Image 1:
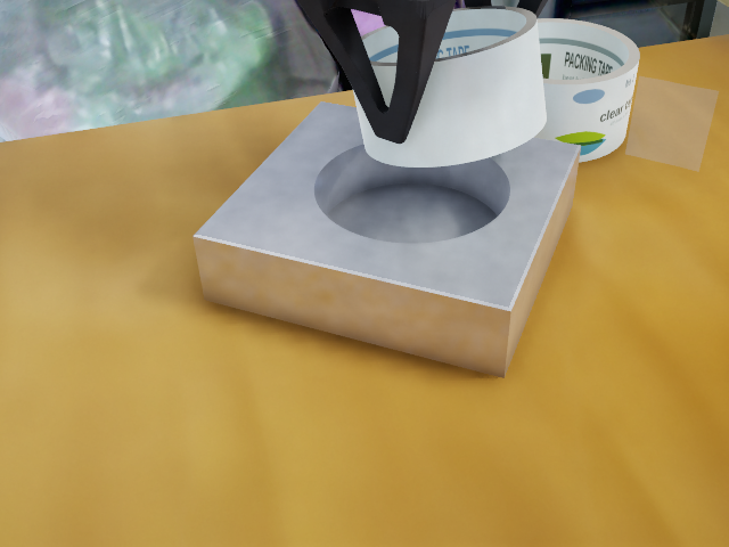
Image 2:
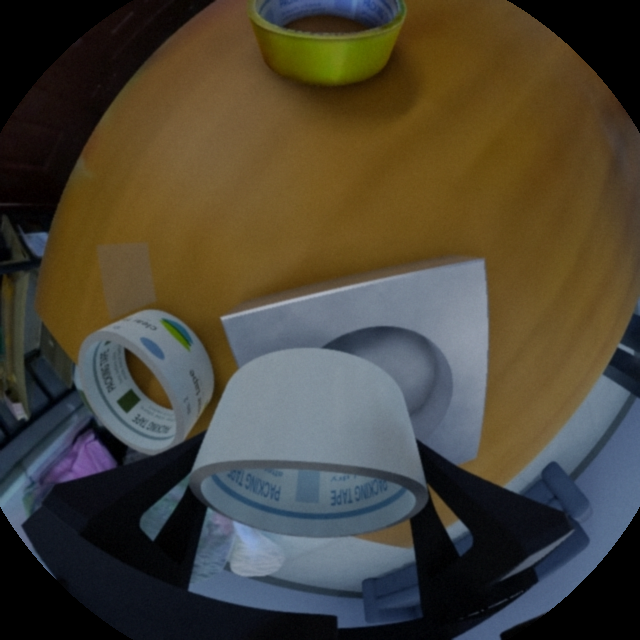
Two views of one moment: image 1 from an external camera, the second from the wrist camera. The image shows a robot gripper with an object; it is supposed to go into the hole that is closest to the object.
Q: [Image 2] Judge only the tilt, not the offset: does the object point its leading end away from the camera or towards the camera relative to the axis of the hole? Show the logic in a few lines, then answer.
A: If it were straight, the object would be seen about 39° from end-on
It's seen about 52° from end-on
Its tail end leans 52 - 39 = 13° away from the camera, so its leading end points towards the camera
Answer: Towards
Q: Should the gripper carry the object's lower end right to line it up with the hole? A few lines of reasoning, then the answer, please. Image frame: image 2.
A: Leading end at (313, 422), hole at (375, 407)
Gap along the axis ≈ 14.6 mm
Pushed straight in, it lands at (313, 404)
Its miss has a component of 61.1 px left
Scale that way ≈ 1.95 px/mm
Offset = 61.1 / 1.95 = 31.3 mm
Answer: Yes
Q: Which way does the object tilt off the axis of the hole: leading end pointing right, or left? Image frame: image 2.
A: Right
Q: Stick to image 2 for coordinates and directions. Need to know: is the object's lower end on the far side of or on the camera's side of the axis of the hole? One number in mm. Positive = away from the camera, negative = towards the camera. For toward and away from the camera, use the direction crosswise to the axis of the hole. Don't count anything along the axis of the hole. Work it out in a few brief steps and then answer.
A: Image 2: leading end at (313, 422), hole at (375, 407)
Image 1: leading end at (454, 129), hole at (411, 185)
Let g be the gap along the axis, d the offset away from image 2's camera, and s the offset to the right in image 2
s ≈ -31.4 mm
In image 2 it looks -1.7 mm out along the axis: 0.61 g + 0.78 d + 0.15 s = -1.7
In image 1 it looks 19.6 mm across the axis (right is positive): -0.91 d - 0.4 s = 19.6
Solving: g = 14.8 mm, d = -7.7 mm
Answer: -7.7
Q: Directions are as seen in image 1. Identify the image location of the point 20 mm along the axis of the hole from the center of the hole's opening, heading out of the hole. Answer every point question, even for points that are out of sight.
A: (411, 147)
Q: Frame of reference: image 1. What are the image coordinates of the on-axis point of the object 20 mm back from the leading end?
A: (447, 88)
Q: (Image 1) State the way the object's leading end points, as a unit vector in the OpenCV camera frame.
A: [0.19, 0.86, 0.48]
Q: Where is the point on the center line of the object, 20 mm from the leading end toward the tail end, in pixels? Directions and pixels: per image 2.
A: (310, 458)
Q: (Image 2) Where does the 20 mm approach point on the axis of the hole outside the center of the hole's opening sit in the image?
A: (383, 431)
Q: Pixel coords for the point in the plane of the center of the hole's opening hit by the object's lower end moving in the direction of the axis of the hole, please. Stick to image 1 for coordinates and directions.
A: (452, 156)
